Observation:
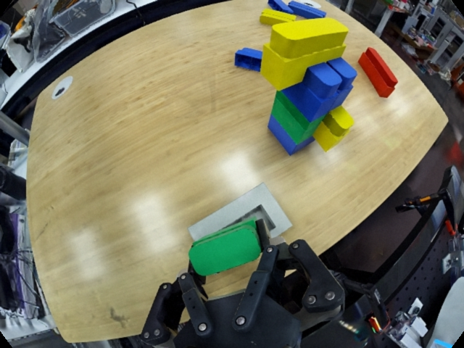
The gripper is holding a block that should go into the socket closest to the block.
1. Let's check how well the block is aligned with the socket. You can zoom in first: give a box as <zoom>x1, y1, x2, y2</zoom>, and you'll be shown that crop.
<zoom>160, 170, 300, 310</zoom>
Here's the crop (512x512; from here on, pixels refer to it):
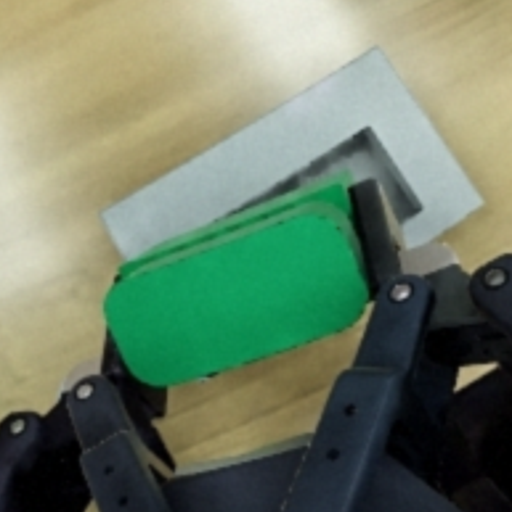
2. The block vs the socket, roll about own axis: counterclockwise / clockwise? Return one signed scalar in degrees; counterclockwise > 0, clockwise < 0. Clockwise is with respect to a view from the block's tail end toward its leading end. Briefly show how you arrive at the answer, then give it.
Across its leading end, its midline runs from (251, 207) to (291, 299)
Matched to the socket, that would run from (244, 210) to (299, 295)
So it's rolled about 10° clockwise
Answer: -10
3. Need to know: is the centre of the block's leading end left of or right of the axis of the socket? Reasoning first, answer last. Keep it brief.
Leading end at (271, 253), socket at (313, 220)
Gap along the axis ≈ 17.7 mm
Pushed straight in, it lands at (272, 253)
Its miss has a component of 41.5 px left
Scale that way ≈ 3.07 px/mm
Offset = 41.5 / 3.07 = 13.5 mm
Answer: left
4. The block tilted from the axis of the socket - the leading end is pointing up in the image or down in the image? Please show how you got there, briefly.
Leading end at (271, 253)
50 mm back along its center line: (237, 297)
If it were straight, that would be at (270, 256)
The difference has a component of 41.5 px down in the image
At about 4.2 px/mm, that's 41.5 / 4.2 = 9.9 mm
Its tail end leans asin(9.9 / 50) = 11° that way, so its leading end points up in the image
Answer: up
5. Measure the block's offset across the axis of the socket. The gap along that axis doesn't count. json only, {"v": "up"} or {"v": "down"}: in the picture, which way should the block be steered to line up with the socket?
{"v": "up"}
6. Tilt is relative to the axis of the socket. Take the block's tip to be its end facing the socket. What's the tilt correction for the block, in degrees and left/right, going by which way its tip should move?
9° left
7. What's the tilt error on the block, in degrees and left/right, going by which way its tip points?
9° right
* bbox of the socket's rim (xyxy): [200, 124, 424, 316]
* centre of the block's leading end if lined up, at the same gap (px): (316, 218)
